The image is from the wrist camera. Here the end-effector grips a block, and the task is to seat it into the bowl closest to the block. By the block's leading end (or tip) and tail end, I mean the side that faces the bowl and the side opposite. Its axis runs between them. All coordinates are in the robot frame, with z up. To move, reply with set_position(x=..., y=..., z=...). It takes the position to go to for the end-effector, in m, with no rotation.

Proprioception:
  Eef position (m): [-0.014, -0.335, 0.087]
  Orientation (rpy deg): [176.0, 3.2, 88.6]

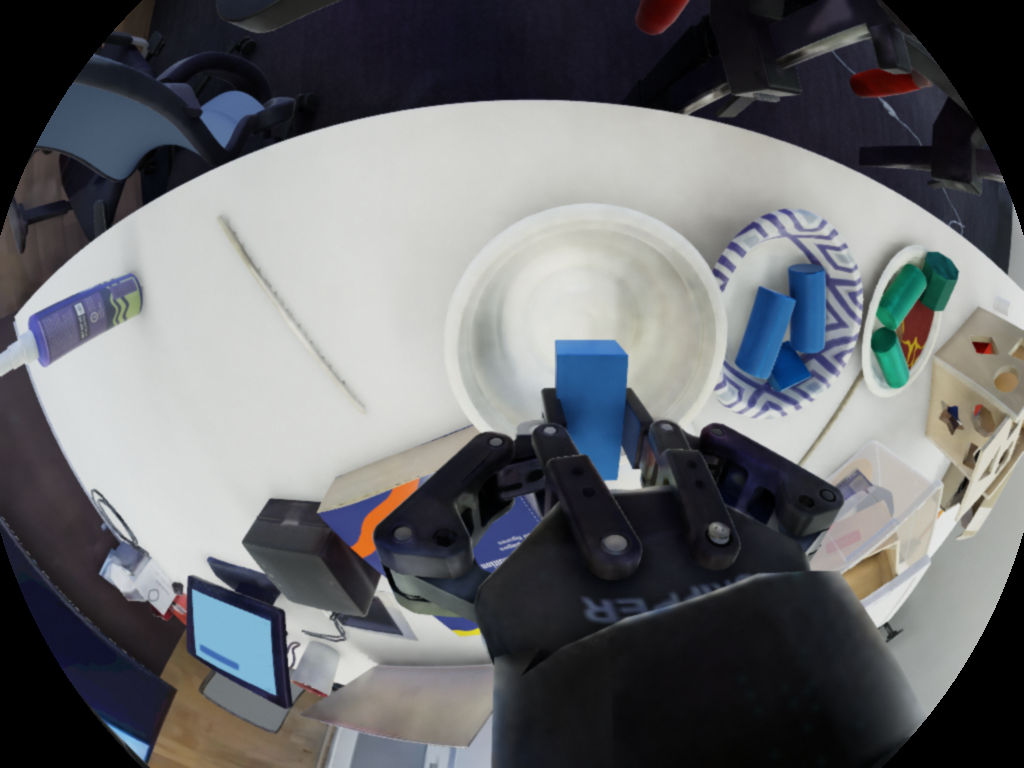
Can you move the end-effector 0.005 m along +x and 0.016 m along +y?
set_position(x=-0.009, y=-0.319, z=0.087)
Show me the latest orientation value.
[176.0, 3.2, 88.6]
